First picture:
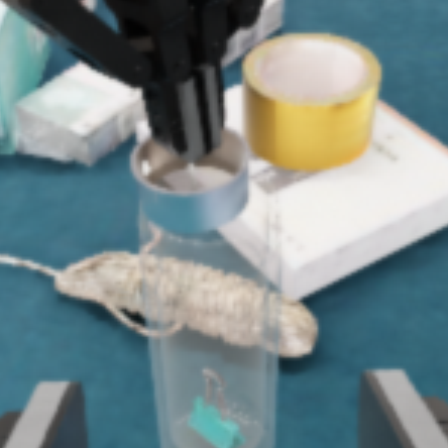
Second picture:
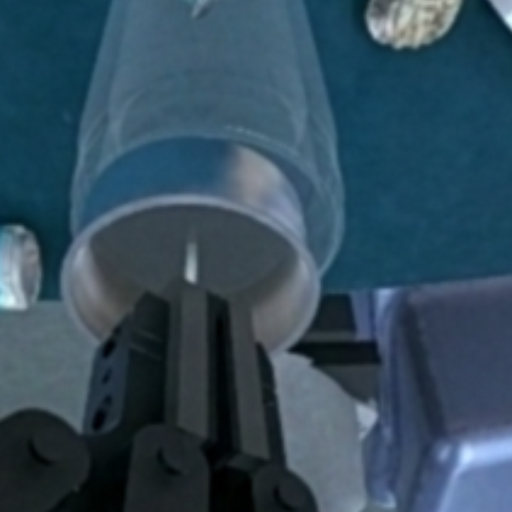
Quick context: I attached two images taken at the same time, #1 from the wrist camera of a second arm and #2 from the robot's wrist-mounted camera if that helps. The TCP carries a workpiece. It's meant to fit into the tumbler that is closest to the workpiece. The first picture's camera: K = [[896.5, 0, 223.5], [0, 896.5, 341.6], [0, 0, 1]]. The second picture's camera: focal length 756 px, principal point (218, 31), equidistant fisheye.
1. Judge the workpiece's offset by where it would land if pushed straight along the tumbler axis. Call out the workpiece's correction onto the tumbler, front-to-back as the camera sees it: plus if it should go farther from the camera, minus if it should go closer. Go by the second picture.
+5 mm
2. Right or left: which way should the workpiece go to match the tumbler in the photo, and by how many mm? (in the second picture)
Right, 3 mm
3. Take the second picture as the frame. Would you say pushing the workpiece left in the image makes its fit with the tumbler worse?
Yes
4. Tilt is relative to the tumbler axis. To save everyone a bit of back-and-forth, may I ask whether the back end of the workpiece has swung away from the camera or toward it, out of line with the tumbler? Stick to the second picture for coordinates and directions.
Toward
